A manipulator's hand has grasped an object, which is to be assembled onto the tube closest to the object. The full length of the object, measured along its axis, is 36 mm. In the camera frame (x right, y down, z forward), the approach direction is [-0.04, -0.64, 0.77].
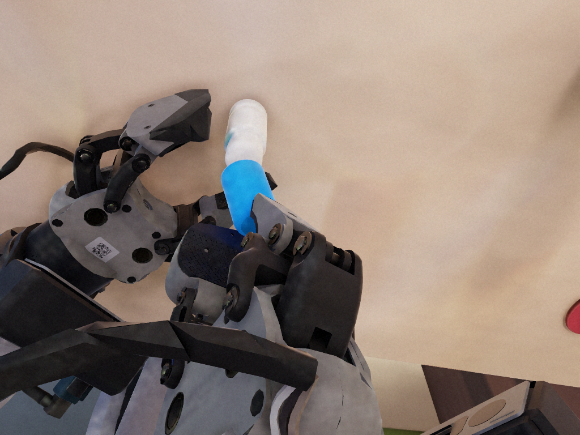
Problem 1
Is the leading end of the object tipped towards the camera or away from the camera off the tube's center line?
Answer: towards
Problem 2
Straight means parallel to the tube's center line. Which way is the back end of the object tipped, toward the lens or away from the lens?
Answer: Away from the lens
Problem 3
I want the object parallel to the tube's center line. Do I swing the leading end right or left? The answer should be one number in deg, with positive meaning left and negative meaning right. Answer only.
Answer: -17
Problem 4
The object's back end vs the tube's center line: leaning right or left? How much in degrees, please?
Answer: 17 deg right
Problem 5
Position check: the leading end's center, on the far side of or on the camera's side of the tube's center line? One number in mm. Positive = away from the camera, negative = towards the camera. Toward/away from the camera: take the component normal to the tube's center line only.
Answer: 2
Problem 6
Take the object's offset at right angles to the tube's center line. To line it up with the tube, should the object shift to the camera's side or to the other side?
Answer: the camera's side
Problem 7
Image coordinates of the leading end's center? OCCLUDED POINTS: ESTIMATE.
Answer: (242, 176)
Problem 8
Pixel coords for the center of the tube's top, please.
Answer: (243, 161)
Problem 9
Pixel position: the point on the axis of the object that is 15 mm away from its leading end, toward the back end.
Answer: (248, 195)
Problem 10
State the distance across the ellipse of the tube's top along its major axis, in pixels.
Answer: 38
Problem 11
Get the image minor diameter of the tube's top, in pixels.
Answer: 32
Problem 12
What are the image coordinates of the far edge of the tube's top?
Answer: (242, 176)
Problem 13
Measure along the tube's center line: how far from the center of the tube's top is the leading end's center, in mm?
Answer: 14 mm
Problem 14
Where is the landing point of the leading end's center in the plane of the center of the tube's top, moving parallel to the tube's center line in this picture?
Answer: (243, 163)
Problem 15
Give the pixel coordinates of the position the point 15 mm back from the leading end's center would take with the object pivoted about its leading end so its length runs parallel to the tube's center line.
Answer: (240, 192)
